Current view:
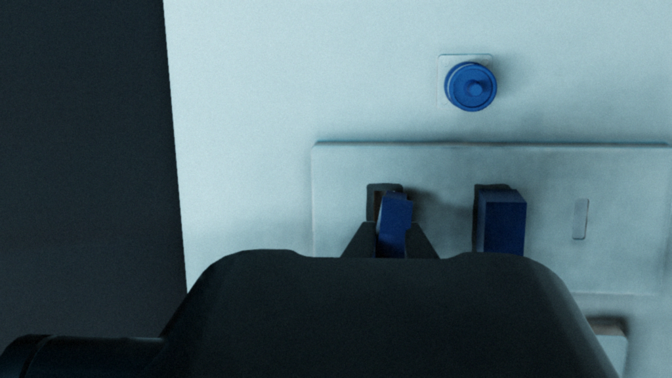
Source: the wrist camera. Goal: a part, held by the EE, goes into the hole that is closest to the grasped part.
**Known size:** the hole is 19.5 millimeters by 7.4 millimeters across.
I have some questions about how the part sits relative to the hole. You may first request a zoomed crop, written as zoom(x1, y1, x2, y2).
zoom(350, 160, 450, 260)
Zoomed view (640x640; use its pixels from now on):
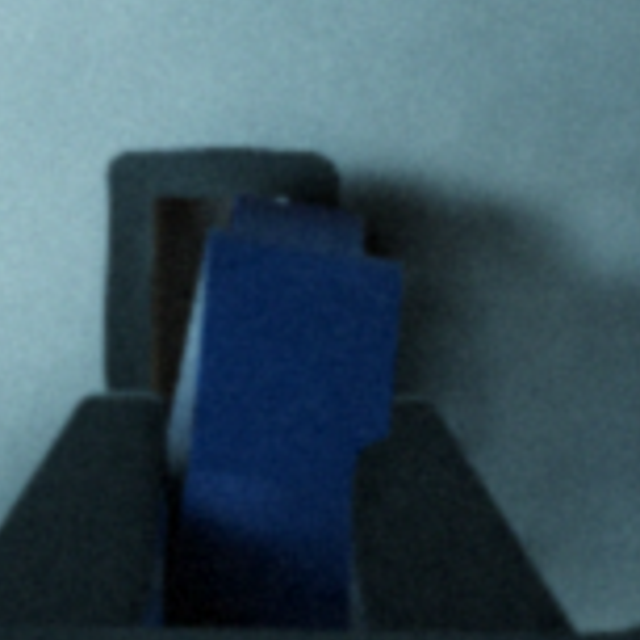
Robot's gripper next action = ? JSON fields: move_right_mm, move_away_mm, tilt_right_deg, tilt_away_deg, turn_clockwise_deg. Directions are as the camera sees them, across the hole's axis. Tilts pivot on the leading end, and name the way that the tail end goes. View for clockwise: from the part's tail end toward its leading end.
{"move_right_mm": -2.3, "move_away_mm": 1.1, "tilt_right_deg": -1, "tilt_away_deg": -5, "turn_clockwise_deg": -11}
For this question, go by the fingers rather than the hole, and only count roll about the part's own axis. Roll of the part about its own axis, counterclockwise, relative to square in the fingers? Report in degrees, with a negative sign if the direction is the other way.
-11
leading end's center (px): x=265, y=365
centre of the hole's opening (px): x=220, y=372
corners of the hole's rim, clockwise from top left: x=151, y=194, x=292, y=196, x=288, y=547, x=150, y=544
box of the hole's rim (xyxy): [150, 194, 292, 547]
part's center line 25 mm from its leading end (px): x=265, y=573
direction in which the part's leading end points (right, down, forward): [0.09, -0.34, 0.94]
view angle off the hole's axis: 17°
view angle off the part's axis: 23°
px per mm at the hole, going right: 18.8
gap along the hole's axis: 1.4 mm
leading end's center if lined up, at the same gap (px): x=219, y=380
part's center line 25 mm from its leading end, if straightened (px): x=255, y=524
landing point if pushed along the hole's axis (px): x=265, y=357
